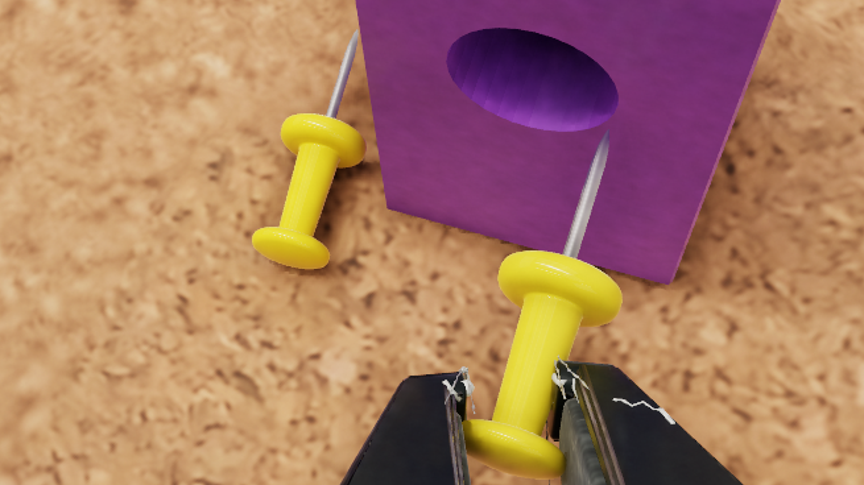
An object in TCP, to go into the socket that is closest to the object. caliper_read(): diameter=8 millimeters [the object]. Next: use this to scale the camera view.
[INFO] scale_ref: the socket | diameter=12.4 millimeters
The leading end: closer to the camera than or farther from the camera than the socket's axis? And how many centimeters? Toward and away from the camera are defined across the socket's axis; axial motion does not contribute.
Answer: Closer, 0.21 cm

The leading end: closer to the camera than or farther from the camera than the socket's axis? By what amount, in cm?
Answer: Closer, 0.21 cm

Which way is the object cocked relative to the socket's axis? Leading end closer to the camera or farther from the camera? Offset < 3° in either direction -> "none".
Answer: none

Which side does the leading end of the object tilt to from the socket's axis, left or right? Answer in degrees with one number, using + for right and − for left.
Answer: 1

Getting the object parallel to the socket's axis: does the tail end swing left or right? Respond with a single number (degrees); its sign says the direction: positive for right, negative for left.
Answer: 1

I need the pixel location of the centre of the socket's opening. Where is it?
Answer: (531, 82)

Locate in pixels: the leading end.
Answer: (608, 128)

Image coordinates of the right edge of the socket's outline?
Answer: (617, 108)

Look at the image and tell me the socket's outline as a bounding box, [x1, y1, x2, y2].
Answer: [446, 28, 618, 131]

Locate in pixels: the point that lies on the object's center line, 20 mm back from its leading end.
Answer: (523, 405)

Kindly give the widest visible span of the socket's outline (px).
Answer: 178 px

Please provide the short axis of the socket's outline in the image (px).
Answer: 92 px

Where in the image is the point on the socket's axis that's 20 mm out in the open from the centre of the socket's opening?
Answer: (446, 342)

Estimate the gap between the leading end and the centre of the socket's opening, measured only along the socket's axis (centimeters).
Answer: 0.30 cm

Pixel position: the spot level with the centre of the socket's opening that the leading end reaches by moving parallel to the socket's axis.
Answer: (619, 92)

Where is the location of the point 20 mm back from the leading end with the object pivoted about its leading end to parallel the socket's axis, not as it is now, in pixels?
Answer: (528, 406)
